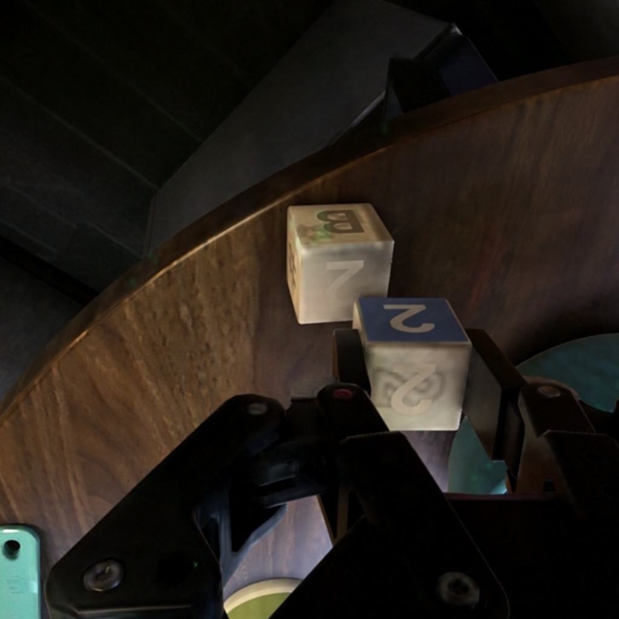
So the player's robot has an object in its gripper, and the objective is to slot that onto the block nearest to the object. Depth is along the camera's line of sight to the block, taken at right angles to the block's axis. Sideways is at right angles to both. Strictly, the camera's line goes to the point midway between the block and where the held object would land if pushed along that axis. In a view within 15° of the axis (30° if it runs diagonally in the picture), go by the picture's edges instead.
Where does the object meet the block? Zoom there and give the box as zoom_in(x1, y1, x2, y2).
zoom_in(250, 210, 530, 490)
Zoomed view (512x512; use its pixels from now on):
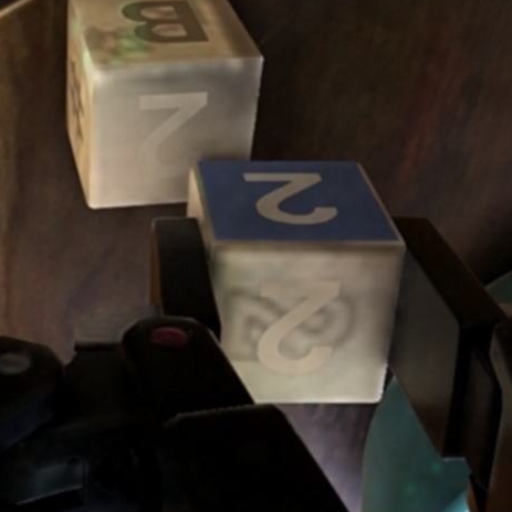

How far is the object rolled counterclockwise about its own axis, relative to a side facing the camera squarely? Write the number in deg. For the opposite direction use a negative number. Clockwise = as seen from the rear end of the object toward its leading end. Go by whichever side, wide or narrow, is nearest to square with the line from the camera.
-21

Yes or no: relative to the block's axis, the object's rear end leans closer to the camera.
Yes

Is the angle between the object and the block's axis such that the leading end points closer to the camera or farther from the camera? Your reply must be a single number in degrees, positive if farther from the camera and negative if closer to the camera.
10

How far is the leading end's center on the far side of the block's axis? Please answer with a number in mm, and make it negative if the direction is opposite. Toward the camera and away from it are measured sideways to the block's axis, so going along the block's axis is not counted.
21.7

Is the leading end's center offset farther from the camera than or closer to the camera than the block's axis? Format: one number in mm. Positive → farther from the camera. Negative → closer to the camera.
21.7

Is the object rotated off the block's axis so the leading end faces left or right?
Right

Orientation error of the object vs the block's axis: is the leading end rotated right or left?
Right

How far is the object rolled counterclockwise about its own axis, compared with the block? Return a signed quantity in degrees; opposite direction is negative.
0

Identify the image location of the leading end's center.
(267, 234)

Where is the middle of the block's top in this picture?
(173, 136)

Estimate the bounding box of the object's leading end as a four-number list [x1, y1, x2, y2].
[180, 158, 360, 304]

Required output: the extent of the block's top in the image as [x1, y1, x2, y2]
[87, 56, 265, 211]

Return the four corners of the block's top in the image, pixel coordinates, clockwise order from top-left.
(91, 64), (265, 56), (246, 200), (87, 211)

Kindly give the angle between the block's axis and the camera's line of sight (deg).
34

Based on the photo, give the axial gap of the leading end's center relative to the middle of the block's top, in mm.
8.7

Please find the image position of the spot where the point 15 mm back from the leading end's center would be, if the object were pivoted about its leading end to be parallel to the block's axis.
(294, 287)

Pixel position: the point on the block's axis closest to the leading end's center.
(184, 163)

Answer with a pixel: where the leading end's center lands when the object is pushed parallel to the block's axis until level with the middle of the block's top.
(254, 206)
